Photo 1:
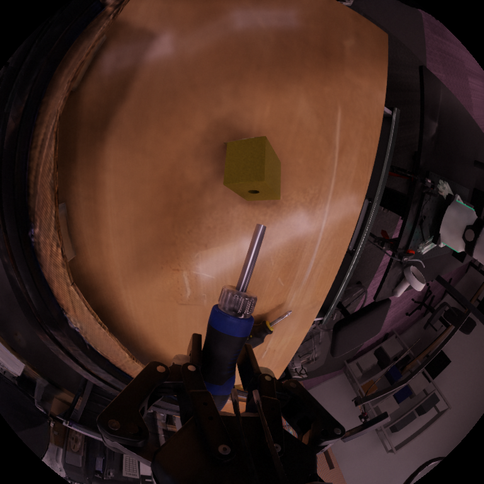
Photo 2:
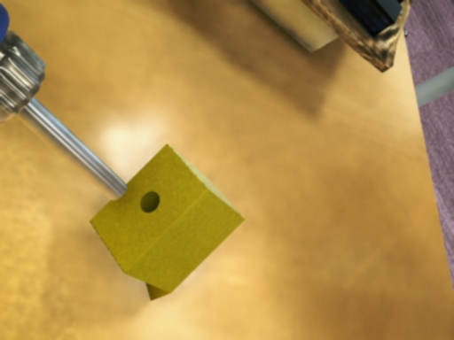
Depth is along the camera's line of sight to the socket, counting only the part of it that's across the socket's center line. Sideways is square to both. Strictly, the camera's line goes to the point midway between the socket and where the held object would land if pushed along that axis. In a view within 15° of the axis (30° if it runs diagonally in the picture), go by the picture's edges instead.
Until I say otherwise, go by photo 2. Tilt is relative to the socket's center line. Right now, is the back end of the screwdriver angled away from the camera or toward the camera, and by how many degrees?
Away from the camera, 11 degrees
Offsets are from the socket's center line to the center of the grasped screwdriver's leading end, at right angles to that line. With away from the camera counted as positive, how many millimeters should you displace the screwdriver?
6.8 mm
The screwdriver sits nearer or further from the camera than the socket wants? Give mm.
Nearer, 6.8 mm.
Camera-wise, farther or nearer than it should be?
Nearer
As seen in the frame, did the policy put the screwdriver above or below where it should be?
Below
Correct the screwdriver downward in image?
No
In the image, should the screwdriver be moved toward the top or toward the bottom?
Top
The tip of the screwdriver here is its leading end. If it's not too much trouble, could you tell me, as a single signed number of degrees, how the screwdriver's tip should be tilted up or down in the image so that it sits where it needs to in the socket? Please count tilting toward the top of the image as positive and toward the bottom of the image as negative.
+8°
